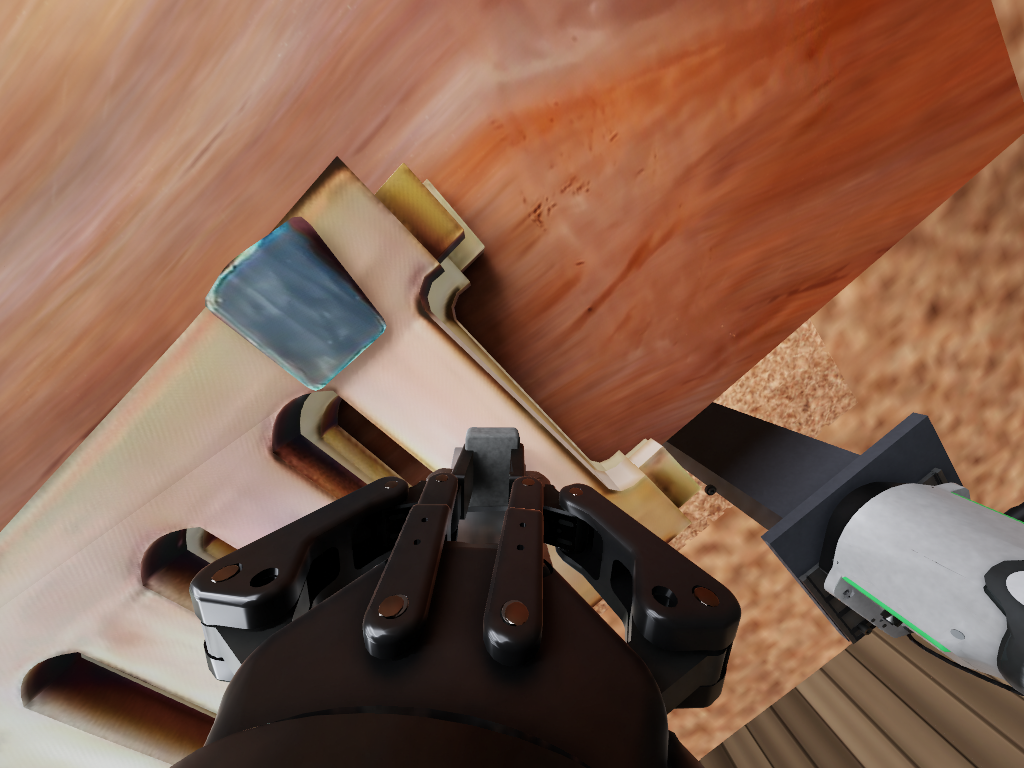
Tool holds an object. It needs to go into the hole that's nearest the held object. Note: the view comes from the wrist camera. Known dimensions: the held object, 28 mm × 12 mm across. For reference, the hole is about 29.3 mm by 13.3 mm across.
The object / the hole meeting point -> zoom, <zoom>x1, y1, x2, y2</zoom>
<zoom>430, 430, 550, 550</zoom>
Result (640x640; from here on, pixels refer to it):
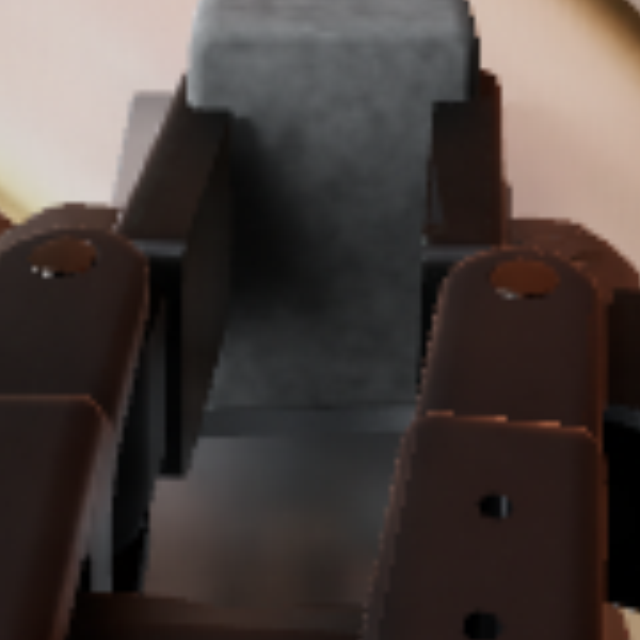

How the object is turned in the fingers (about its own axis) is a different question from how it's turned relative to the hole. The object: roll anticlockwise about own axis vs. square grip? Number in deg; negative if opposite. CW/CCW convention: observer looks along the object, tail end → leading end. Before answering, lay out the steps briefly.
Across its leading end, its midline runs from (196, 382) to (457, 378)
Square in the fingers, that would run from (197, 374) to (457, 386)
So it's rolled about 6° anticlockwise
Answer: 6

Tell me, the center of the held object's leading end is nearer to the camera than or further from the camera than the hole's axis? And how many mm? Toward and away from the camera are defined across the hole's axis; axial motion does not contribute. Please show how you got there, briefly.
Leading end at (327, 380), hole at (328, 392)
Gap along the axis ≈ 1.1 mm
Pushed straight in, it lands at (327, 389)
Its miss has a component of 3.0 px further from the camera
Scale that way ≈ 5.85 px/mm
Offset = 3.0 / 5.85 = 0.5 mm
Answer: 0.5 mm further
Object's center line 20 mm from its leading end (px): (331, 205)
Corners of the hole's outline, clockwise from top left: (188, 359), (461, 350), (476, 427), (182, 438)
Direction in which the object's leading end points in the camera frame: [-0.03, 0.97, 0.23]
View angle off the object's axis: 55 deg
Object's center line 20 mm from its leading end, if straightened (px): (330, 204)
